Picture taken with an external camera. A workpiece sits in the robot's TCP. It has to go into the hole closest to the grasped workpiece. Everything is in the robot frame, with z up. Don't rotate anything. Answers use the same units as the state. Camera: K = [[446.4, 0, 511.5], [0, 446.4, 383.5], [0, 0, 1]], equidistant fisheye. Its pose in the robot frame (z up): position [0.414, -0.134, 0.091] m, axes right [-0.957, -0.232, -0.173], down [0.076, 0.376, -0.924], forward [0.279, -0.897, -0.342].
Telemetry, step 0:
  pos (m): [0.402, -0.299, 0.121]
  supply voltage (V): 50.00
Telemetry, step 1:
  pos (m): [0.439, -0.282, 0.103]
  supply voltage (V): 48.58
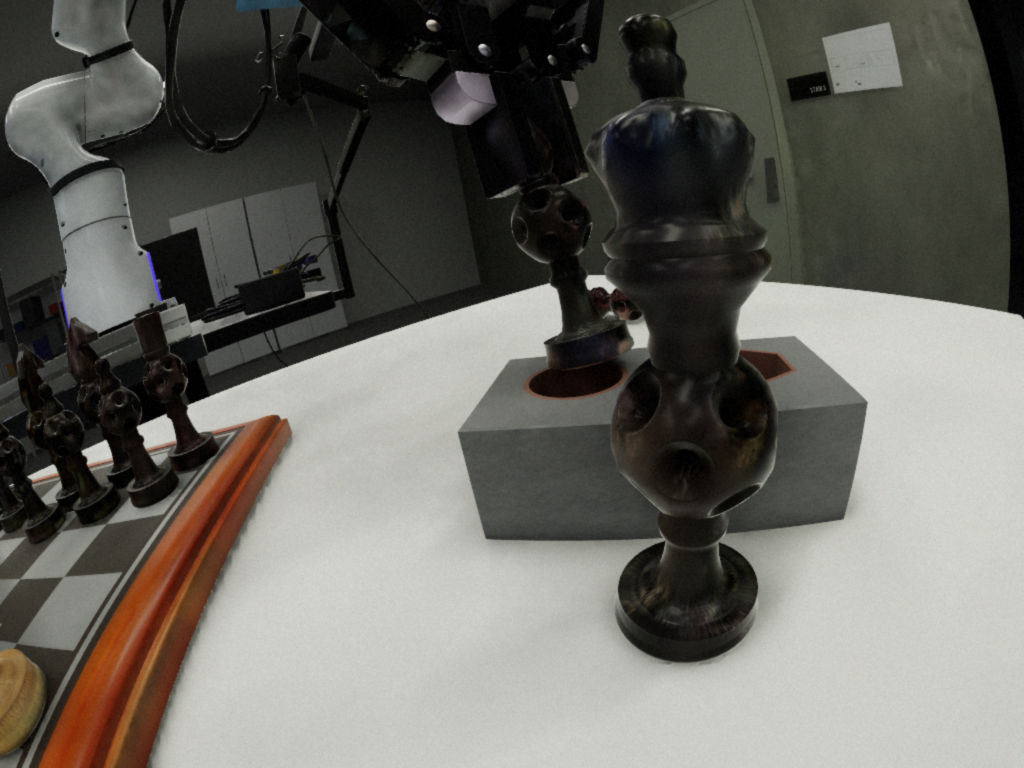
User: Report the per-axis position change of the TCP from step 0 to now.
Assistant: [0.037, 0.017, -0.018]

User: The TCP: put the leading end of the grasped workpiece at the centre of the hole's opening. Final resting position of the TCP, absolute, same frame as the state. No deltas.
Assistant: [0.444, -0.275, 0.099]

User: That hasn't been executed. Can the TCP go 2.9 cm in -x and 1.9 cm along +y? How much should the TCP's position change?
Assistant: [-0.029, 0.019, 0.000]
